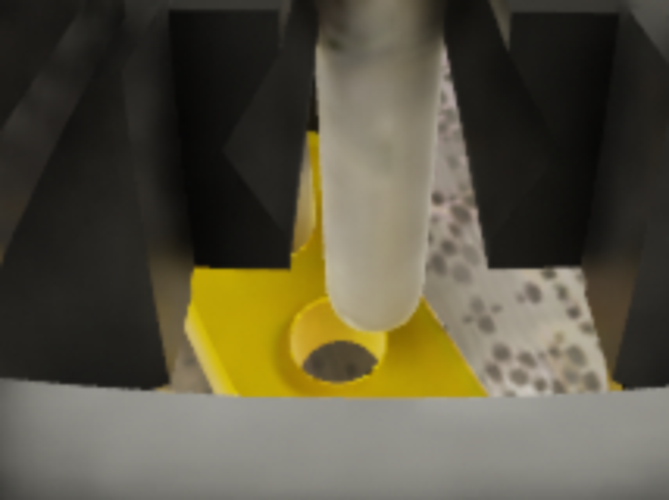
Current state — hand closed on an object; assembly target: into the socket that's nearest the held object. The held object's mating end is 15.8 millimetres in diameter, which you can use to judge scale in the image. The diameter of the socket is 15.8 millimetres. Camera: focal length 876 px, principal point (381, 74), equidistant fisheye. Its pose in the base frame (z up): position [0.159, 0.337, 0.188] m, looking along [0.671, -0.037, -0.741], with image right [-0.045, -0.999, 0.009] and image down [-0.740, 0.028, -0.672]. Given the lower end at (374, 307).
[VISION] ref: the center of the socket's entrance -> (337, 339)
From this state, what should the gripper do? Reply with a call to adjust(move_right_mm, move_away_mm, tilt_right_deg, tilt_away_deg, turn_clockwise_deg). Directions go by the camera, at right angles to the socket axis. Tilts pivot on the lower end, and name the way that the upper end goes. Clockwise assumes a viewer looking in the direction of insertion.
adjust(-6.3, -3.5, -1, -13, 0)

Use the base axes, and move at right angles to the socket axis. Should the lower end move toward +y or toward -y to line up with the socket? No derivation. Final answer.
+y

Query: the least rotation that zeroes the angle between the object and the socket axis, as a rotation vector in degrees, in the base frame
[-1, -13, 0]

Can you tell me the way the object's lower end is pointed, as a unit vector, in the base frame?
[-0.22, 0.02, -0.98]

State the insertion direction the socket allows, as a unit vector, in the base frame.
[0.00, 0.00, -1.00]

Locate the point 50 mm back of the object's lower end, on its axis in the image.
(379, 59)

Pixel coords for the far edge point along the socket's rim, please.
(336, 298)

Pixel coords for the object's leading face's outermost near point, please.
(376, 338)

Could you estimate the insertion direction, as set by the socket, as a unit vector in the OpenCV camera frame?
[-0.01, 0.67, 0.74]

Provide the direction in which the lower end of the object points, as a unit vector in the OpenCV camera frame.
[-0.02, 0.82, 0.58]

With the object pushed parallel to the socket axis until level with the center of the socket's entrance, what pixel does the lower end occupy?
(374, 320)

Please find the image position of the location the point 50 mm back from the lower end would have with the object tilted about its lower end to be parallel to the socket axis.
(374, 118)

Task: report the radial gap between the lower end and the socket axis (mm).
7.2 mm
